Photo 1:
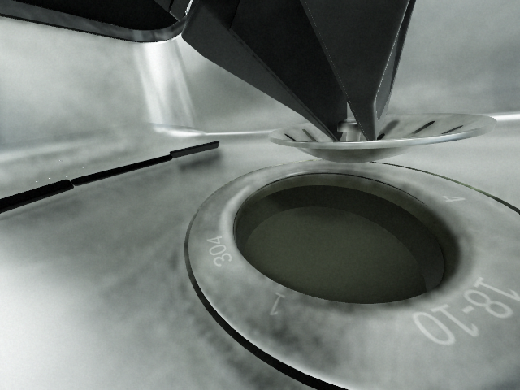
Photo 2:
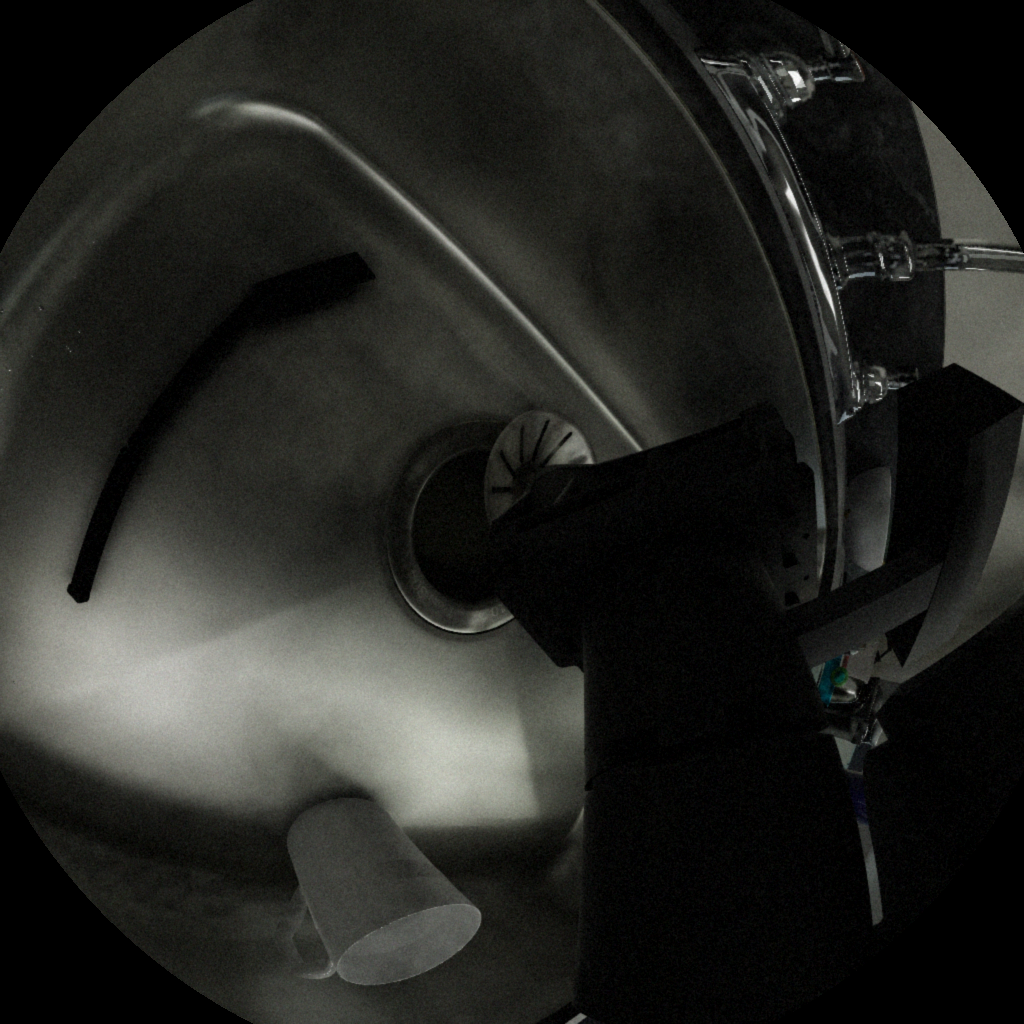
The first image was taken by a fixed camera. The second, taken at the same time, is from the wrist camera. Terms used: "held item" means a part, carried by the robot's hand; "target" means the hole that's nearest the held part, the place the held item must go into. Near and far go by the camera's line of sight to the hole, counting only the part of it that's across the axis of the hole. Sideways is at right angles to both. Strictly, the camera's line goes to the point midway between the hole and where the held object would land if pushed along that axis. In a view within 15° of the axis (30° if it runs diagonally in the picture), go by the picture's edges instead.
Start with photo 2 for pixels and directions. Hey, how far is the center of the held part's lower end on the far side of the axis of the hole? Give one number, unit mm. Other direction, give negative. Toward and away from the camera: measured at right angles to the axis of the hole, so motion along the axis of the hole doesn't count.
17.4
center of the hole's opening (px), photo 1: x=321, y=196
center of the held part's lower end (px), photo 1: x=349, y=157
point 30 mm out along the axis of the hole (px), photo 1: x=324, y=124
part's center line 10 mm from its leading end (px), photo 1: x=351, y=138
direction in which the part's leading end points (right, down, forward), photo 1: [0.12, 0.88, 0.46]
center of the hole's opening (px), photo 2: x=488, y=530
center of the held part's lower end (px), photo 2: x=530, y=487
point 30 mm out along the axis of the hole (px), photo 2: x=526, y=537
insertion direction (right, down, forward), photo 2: [-0.64, -0.08, 0.77]
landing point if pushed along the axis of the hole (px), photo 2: x=519, y=487
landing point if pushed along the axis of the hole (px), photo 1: x=347, y=173

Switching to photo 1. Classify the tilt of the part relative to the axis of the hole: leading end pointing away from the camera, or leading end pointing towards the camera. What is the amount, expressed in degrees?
1 deg towards
